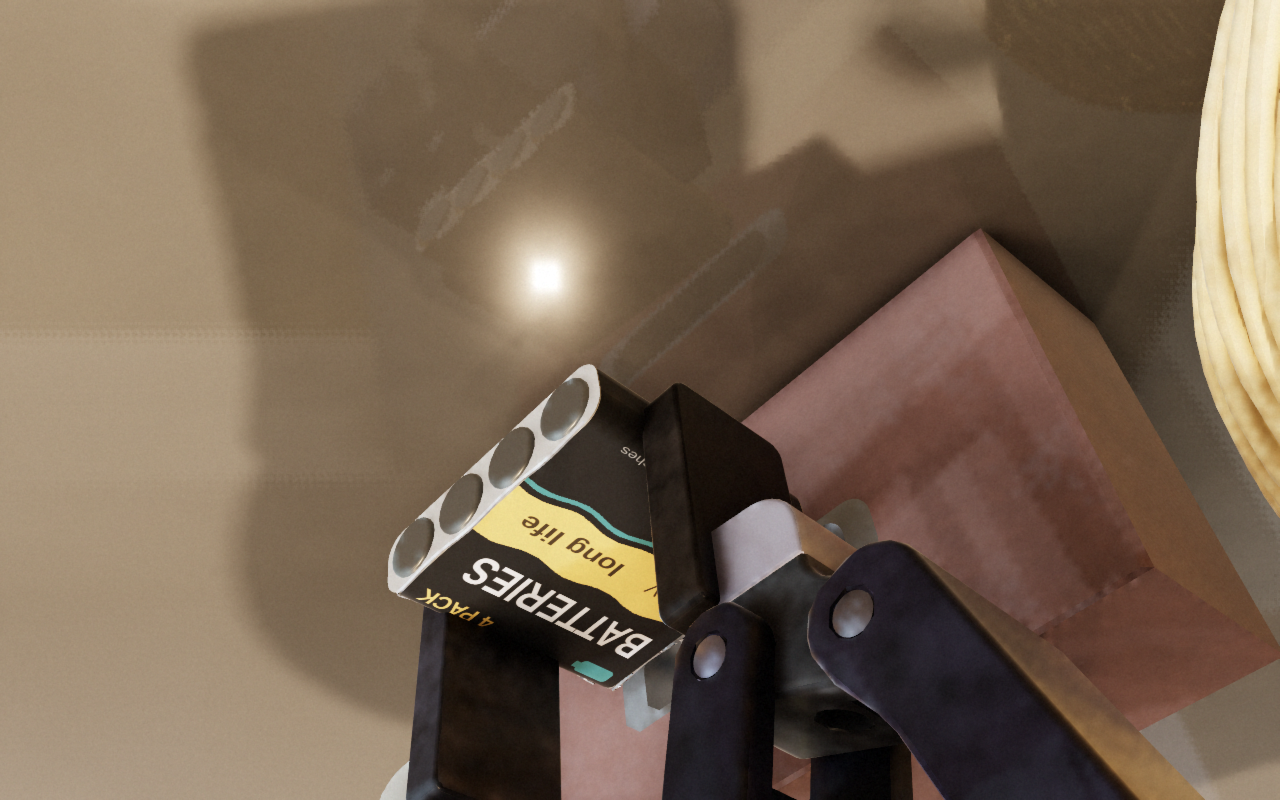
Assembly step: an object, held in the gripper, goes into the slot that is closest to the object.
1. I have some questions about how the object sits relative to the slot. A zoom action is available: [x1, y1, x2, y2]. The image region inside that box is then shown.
[270, 140, 930, 800]
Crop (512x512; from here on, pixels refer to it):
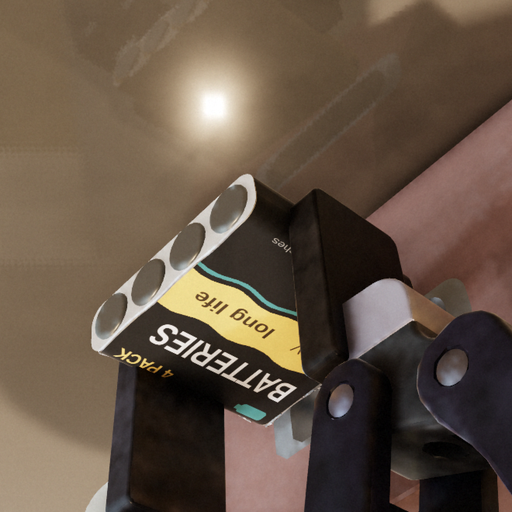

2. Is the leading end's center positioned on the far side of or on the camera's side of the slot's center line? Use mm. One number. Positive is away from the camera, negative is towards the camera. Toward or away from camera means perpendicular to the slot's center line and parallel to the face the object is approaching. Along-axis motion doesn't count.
0

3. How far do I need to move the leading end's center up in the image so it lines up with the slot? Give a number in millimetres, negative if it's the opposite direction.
0

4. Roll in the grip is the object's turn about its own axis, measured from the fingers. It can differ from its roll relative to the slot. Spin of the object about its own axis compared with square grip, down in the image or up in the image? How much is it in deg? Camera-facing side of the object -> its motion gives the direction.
up, 2°

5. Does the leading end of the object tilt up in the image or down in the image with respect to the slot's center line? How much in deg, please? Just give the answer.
down, 2°

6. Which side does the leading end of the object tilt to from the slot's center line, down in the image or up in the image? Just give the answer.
down

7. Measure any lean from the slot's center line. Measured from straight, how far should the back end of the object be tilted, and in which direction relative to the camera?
2°, away from the camera

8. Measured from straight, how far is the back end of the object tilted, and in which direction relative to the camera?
2°, toward the camera

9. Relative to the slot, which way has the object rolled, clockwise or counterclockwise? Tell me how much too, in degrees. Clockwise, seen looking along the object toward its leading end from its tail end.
counterclockwise, 4°
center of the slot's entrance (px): (364, 371)
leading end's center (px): (333, 354)
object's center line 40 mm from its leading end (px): (178, 271)
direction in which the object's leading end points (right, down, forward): [0.71, 0.46, 0.53]
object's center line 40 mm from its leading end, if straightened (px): (171, 278)
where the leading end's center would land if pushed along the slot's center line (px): (366, 370)
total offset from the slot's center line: 0 mm
